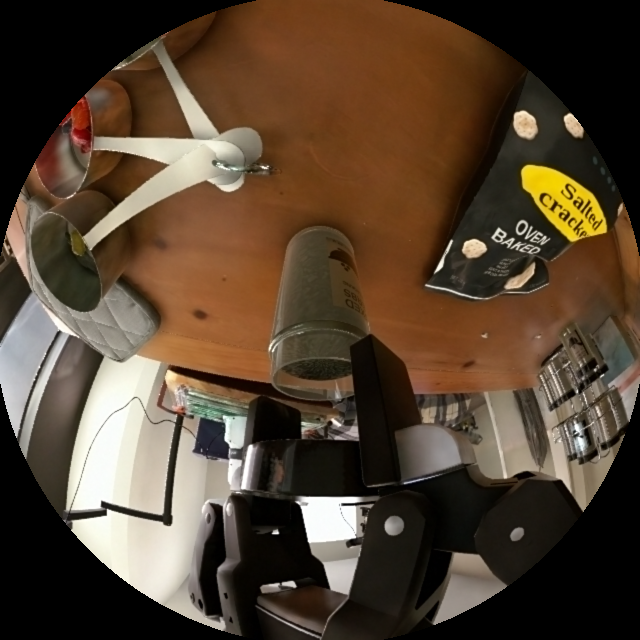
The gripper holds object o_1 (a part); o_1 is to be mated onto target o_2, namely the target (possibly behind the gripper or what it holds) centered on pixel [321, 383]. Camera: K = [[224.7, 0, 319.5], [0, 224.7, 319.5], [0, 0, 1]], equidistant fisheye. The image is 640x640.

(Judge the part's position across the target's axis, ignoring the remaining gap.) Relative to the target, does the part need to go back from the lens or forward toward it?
Back from the lens, 11.0 mm.
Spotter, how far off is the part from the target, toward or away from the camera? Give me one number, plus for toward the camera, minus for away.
+11.0 mm
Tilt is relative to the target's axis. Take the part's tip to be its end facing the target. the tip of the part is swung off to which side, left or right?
right
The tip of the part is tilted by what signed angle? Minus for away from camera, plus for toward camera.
-8°
